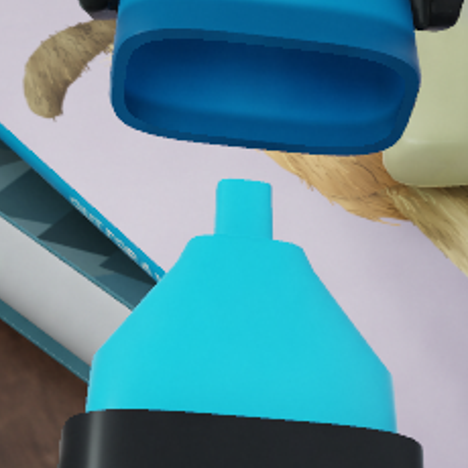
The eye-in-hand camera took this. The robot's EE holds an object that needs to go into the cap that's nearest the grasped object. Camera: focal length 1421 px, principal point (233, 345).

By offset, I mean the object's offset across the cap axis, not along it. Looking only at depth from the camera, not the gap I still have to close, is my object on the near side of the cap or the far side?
It's on the far side.

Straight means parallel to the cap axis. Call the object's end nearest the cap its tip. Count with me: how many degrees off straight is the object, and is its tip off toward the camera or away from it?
8 degrees, toward the camera.

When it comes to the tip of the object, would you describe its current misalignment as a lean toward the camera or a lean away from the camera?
Toward

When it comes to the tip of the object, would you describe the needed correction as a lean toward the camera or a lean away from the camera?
Away

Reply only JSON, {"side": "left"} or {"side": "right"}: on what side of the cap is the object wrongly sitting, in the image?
{"side": "left"}
